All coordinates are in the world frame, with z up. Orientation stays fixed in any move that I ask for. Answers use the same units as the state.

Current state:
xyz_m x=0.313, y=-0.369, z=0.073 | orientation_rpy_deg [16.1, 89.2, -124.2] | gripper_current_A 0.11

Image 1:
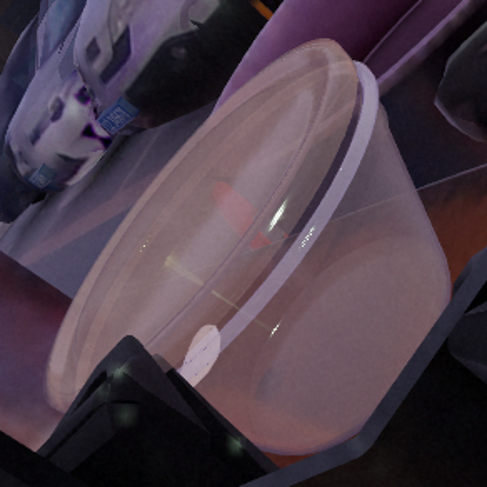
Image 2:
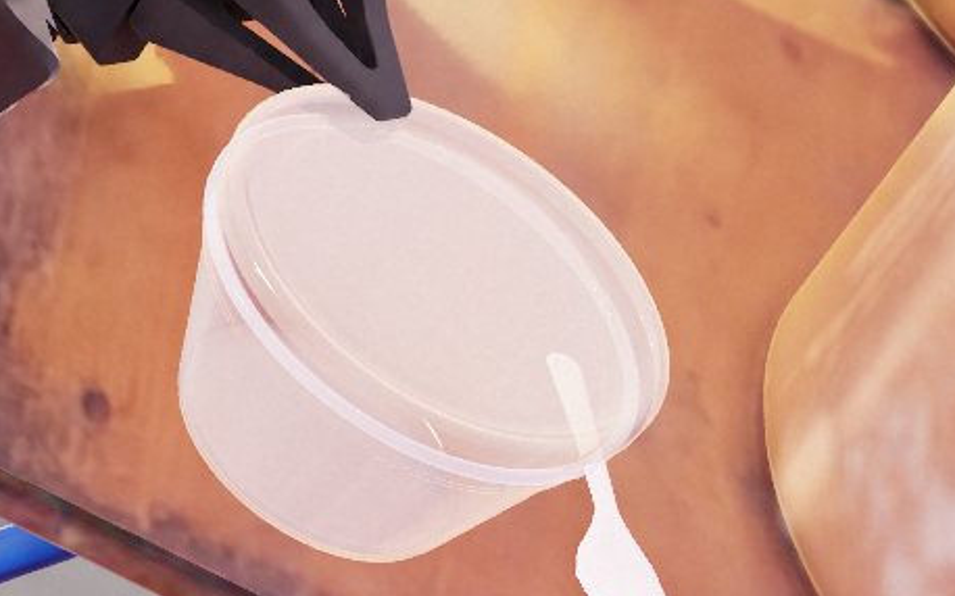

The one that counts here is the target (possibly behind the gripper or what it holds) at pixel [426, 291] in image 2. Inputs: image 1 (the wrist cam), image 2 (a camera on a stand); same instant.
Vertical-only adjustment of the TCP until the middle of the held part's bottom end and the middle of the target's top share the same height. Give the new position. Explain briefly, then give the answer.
Now at x=0.313, y=-0.369, z=0.073
Move by x=0.000, y=0.000, z=-0.003
x: 0.313 + 0.000 = 0.313
y: -0.369 + 0.000 = -0.369
z: 0.073 - 0.003 = 0.070
Final answer: x=0.313, y=-0.369, z=0.070
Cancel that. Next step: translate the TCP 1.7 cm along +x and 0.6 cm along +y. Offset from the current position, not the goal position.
x=0.017, y=0.006, z=0.000
